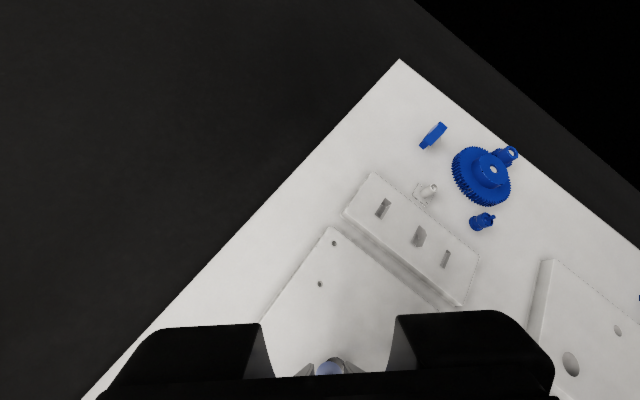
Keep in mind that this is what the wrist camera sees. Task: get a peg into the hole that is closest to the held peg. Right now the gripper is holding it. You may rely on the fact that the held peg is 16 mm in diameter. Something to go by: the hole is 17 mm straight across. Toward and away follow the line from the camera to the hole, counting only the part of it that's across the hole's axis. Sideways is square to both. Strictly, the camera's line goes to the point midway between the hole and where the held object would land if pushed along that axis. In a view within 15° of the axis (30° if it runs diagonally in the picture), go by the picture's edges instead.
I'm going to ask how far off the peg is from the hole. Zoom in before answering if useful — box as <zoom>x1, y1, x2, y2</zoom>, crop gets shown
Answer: <zoom>280, 300, 380, 400</zoom>
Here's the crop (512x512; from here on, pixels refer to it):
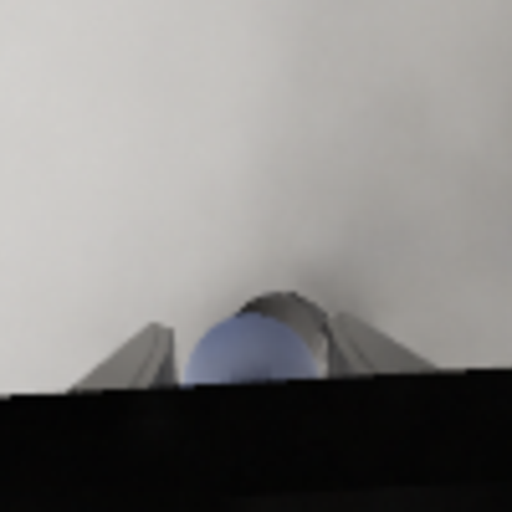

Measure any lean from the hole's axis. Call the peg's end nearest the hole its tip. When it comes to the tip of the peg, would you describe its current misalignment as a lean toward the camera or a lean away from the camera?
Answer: Away

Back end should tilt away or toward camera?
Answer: away

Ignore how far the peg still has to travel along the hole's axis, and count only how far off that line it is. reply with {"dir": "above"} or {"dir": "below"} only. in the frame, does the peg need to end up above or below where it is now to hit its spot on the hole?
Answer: {"dir": "above"}

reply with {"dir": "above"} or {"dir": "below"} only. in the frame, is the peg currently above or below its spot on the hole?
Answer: {"dir": "below"}

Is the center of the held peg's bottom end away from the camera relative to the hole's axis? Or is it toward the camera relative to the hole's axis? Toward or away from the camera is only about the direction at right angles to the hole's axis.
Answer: Toward
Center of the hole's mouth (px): (280, 376)
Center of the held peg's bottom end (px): (251, 392)
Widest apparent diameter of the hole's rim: 170 px
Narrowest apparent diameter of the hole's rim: 136 px
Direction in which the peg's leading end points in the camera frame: [0.01, 0.35, 0.94]
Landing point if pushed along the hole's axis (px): (239, 386)
